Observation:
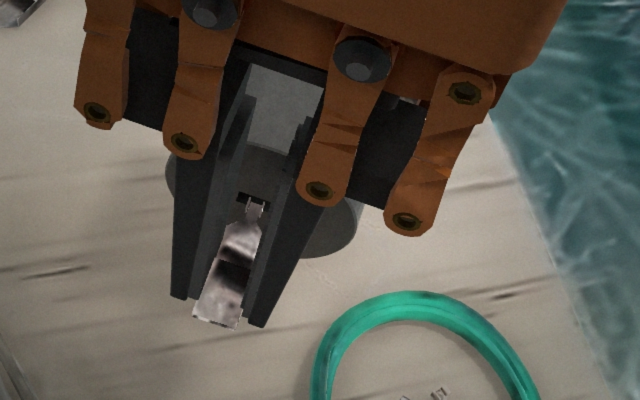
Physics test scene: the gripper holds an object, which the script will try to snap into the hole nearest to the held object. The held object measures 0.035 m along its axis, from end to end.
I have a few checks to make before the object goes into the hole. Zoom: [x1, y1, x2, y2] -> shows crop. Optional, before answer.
[150, 120, 380, 350]
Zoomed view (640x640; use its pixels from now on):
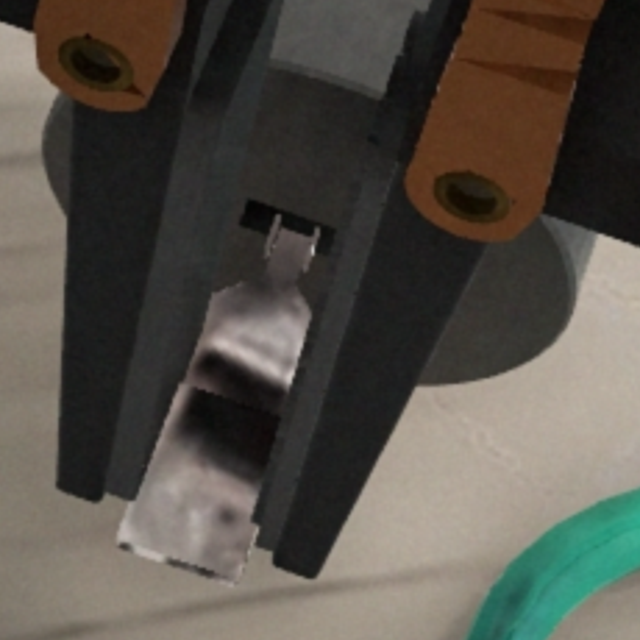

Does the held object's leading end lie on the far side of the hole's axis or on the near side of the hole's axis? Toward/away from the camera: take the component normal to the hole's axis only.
Near side

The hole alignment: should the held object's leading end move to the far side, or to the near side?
Far side

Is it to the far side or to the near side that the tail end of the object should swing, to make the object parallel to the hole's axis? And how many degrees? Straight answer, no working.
Near side, 14 degrees

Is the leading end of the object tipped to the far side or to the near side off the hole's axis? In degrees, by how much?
Near side, 14 degrees

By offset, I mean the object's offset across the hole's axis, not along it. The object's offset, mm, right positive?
-0.9 mm

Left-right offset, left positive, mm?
0.9 mm

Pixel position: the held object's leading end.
(297, 227)

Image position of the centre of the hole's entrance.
(304, 233)

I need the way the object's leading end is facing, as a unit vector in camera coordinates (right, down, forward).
[0.30, -0.90, 0.31]

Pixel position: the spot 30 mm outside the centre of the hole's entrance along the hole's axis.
(207, 491)

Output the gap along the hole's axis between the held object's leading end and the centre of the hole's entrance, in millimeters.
1.9 mm

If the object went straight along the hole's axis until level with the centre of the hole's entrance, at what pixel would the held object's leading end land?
(303, 211)
